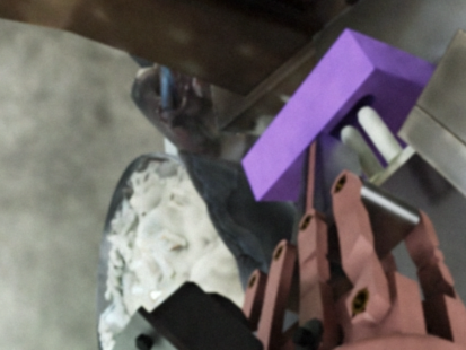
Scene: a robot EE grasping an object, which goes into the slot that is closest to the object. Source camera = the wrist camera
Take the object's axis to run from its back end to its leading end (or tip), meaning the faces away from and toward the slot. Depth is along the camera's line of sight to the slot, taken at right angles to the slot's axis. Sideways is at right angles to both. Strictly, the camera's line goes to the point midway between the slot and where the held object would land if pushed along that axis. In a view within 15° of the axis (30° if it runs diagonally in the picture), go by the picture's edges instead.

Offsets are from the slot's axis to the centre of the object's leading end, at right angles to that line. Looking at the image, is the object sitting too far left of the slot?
Yes
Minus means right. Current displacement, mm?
3.3 mm
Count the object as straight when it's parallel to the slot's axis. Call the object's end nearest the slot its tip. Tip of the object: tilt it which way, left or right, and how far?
4° to the right
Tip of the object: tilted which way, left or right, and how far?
4° to the left
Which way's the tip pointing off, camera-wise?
Toward the camera.
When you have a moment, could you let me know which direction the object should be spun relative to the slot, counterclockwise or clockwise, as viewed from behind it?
Counterclockwise
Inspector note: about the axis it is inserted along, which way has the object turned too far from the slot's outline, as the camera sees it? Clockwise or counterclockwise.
clockwise
